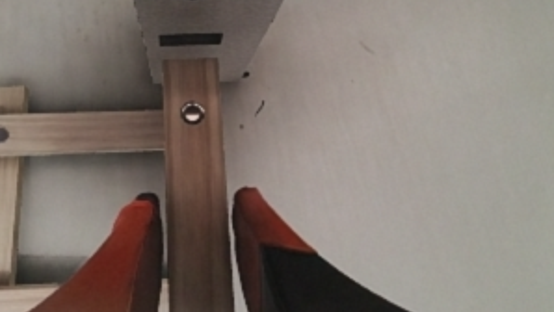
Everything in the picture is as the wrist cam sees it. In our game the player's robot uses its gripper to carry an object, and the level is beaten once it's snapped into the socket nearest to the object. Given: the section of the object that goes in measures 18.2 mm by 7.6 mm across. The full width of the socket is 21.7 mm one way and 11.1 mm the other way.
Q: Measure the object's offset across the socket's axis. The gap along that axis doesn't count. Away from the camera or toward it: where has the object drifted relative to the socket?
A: Toward it

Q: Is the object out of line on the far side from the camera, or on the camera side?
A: On the camera side, 3 mm.

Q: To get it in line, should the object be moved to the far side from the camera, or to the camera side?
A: To the far side from the camera, 3 mm.
